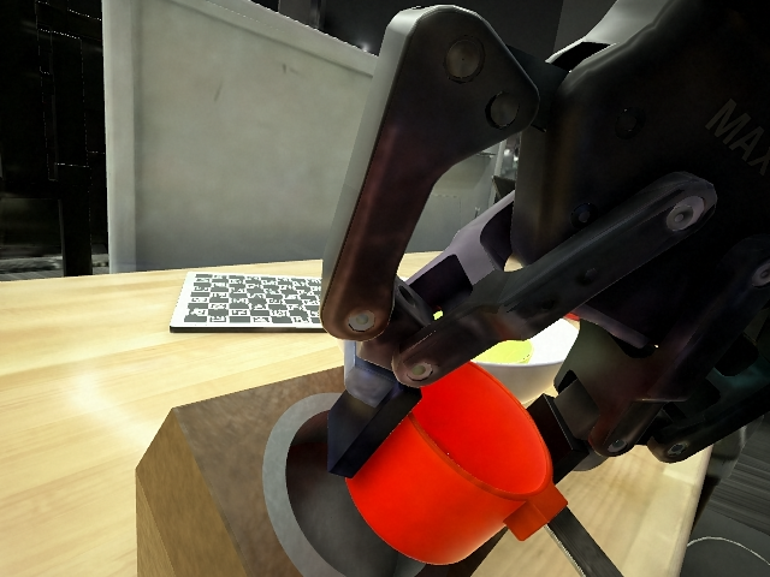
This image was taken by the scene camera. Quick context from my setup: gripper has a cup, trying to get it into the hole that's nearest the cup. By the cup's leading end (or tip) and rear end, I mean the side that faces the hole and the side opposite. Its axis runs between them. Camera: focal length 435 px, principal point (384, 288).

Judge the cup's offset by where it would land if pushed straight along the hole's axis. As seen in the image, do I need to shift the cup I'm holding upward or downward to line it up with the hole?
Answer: upward
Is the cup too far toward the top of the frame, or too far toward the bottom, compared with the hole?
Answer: Too far toward the bottom
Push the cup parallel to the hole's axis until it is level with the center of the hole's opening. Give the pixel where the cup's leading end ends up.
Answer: (403, 489)
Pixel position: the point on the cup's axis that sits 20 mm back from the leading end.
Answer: (445, 444)
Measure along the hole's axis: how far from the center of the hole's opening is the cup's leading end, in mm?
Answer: 4 mm
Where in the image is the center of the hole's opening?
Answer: (366, 485)
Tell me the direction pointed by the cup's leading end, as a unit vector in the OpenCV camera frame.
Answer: [-0.50, 0.76, 0.41]
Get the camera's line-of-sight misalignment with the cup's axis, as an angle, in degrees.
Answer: 49.0
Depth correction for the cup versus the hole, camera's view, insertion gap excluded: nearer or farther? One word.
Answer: nearer
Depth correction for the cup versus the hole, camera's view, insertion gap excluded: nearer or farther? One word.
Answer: nearer
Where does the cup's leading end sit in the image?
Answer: (410, 483)
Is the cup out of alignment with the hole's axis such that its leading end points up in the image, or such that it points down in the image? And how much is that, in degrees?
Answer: 5.5° down
